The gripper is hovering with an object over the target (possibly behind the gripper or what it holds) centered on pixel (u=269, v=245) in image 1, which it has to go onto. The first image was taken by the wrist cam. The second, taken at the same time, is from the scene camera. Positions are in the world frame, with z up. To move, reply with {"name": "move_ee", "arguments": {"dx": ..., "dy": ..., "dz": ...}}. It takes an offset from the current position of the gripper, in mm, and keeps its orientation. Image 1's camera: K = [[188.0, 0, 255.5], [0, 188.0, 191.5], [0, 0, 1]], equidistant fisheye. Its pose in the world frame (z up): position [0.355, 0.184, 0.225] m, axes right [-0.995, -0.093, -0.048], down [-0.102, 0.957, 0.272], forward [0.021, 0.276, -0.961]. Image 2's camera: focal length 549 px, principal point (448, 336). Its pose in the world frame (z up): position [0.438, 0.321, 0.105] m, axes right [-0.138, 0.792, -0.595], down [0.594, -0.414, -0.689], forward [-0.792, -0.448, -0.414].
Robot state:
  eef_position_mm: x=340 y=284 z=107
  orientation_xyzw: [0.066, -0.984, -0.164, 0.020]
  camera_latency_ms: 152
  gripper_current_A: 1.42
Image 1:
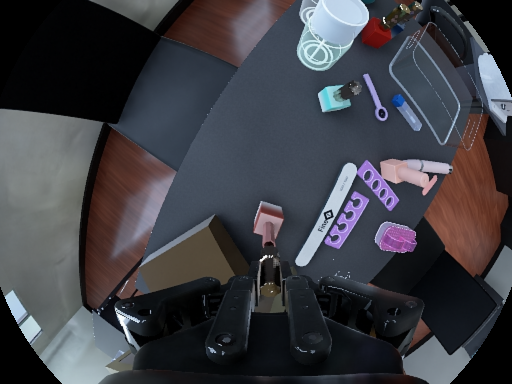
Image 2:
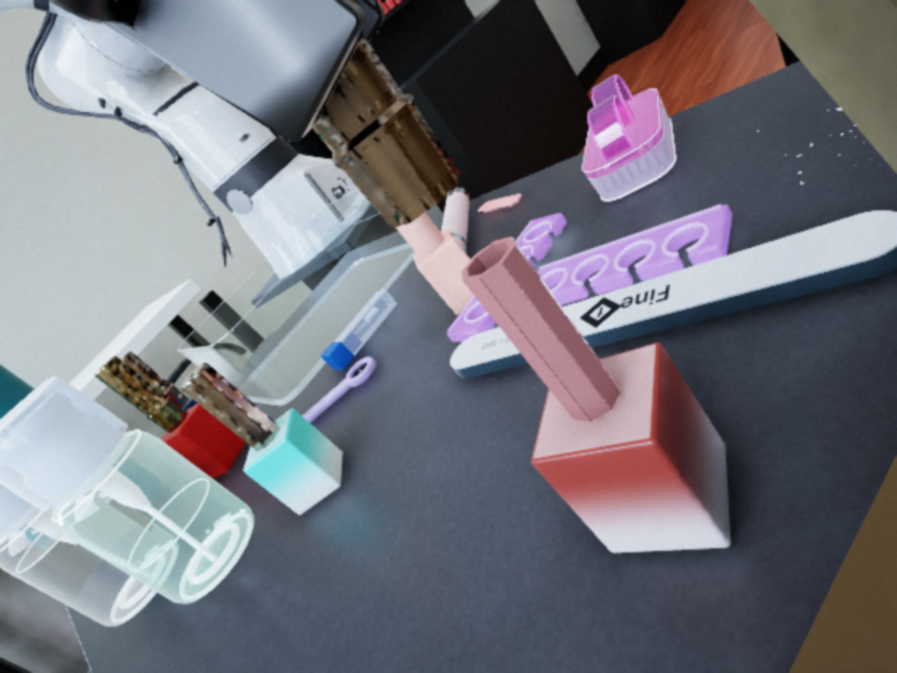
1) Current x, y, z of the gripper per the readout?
x=340 y=284 z=107
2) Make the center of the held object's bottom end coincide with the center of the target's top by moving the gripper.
{"name": "move_ee", "arguments": {"dx": 0, "dy": 3, "dz": -17}}
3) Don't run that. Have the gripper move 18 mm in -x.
{"name": "move_ee", "arguments": {"dx": -18, "dy": 0, "dz": 0}}
